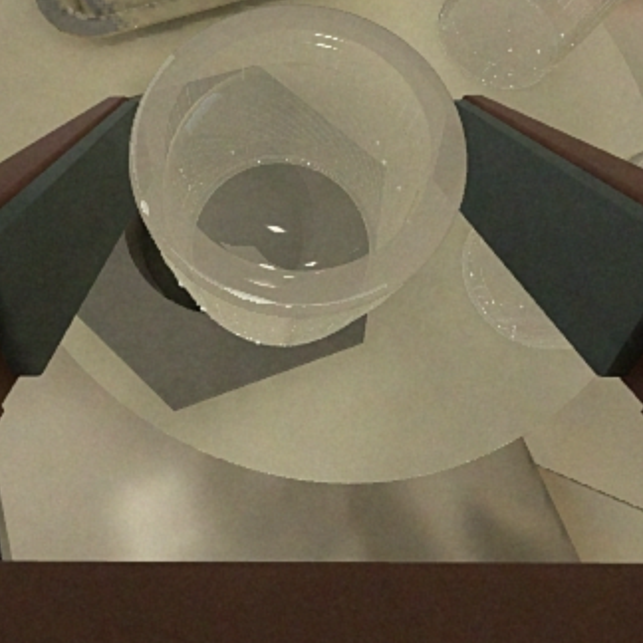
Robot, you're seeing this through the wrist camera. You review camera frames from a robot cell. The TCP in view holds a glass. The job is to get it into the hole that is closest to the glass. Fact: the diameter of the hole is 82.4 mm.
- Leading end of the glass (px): [280, 245]
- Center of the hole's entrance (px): [221, 217]
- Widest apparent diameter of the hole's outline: 190 px
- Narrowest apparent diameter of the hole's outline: 181 px
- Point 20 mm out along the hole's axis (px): [218, 202]
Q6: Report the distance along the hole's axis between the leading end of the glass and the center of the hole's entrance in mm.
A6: Can't tell exactly at this size: roughly 0 to 16 mm. A closer look would settle it.
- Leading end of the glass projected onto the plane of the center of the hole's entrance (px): [279, 247]
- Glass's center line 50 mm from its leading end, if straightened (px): [296, 208]
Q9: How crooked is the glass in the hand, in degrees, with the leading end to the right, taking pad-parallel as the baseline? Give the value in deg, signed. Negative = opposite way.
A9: -0.3
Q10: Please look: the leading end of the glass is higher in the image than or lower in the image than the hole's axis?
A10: Lower
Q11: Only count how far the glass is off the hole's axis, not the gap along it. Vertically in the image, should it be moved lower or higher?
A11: Higher
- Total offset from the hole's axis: 29 mm
